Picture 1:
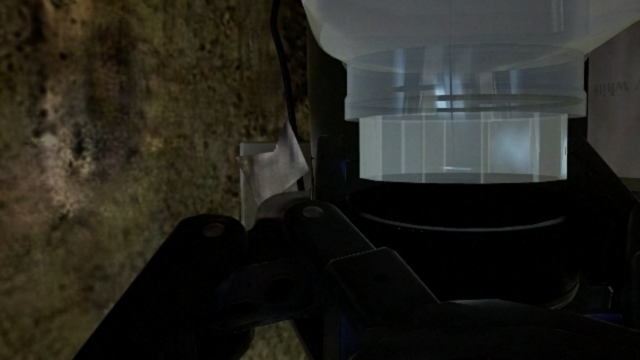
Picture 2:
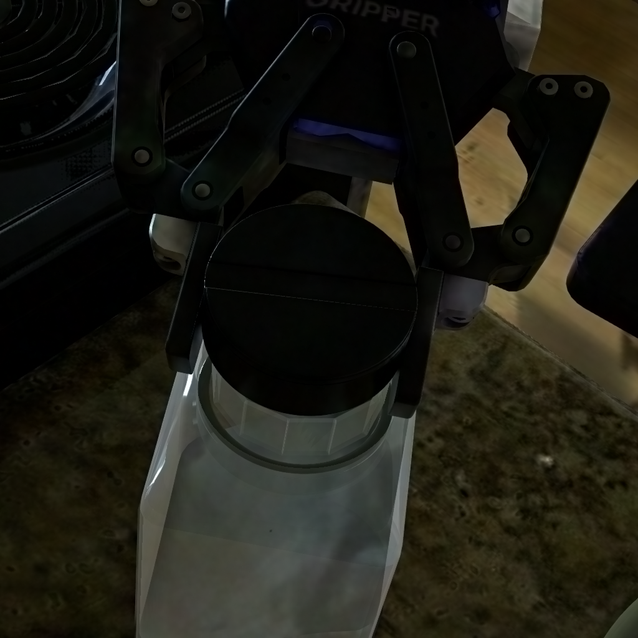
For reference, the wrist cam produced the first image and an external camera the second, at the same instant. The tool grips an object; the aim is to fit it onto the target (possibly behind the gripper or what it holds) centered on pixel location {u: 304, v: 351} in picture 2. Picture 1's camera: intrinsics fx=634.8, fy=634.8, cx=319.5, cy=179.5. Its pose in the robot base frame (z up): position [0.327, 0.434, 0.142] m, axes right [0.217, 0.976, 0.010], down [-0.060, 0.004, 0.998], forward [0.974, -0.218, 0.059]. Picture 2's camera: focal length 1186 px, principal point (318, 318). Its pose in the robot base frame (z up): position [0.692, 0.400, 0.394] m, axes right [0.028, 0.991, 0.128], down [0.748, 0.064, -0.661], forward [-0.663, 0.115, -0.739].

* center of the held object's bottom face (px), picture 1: (458, 200)
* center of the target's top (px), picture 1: (460, 177)
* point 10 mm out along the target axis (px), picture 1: (460, 217)
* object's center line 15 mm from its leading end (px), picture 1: (457, 260)
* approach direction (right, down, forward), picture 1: [-0.01, -1.00, -0.06]
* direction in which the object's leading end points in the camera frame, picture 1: [-0.02, -0.98, -0.19]
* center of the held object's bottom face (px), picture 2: (304, 327)
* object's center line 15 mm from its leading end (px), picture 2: (310, 295)
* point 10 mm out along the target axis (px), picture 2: (308, 327)
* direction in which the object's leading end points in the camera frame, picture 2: [-0.12, 0.56, 0.82]
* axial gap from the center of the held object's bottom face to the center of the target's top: 5.4 mm
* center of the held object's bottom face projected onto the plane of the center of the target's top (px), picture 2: (302, 340)
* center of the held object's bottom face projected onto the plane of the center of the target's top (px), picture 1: (458, 177)

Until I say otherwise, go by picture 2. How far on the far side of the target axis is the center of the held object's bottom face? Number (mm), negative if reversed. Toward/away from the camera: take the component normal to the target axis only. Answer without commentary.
3.9

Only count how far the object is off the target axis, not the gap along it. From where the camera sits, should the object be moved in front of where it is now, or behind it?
in front

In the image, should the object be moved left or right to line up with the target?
Right

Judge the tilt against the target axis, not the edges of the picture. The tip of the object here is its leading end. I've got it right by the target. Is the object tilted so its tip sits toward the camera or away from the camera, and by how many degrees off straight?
Tip away from the camera, 8°

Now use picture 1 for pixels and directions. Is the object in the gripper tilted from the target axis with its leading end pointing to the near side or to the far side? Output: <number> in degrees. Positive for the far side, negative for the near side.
-8

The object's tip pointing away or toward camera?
toward

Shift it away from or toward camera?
Away

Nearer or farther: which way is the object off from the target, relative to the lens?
Nearer

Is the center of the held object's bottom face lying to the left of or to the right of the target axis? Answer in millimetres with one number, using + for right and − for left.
-0.5

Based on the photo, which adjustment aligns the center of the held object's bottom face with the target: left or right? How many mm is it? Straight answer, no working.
right, 0.5 mm
